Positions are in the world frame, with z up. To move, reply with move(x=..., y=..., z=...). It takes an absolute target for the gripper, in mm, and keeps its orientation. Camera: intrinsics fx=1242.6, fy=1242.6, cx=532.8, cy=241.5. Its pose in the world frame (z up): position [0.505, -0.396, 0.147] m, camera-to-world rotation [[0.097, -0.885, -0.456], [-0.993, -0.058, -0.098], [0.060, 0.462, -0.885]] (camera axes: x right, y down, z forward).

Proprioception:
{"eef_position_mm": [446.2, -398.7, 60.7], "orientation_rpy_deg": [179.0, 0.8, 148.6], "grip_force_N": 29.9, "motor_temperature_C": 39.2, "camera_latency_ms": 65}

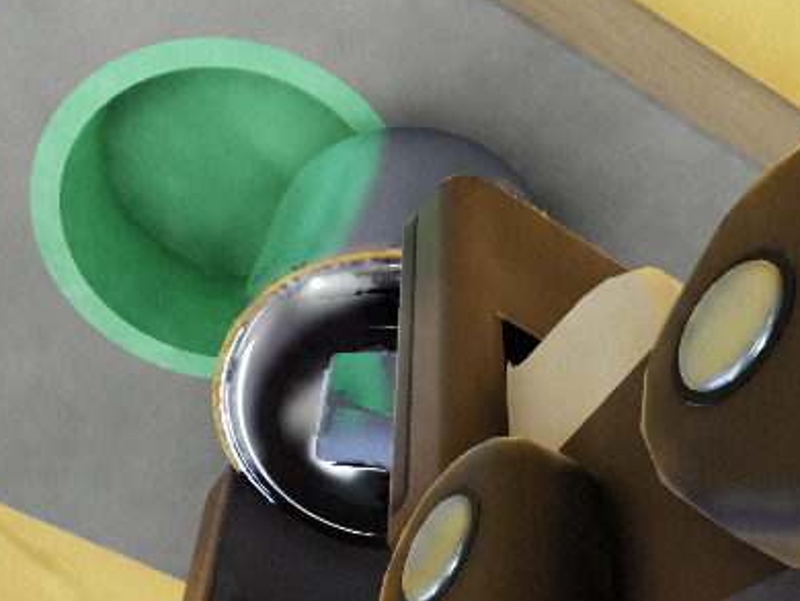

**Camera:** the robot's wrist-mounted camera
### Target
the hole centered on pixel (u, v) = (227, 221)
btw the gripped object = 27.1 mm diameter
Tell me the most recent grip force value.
29.9 N
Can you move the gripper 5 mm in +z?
move(x=446.2, y=-398.7, z=65.7)
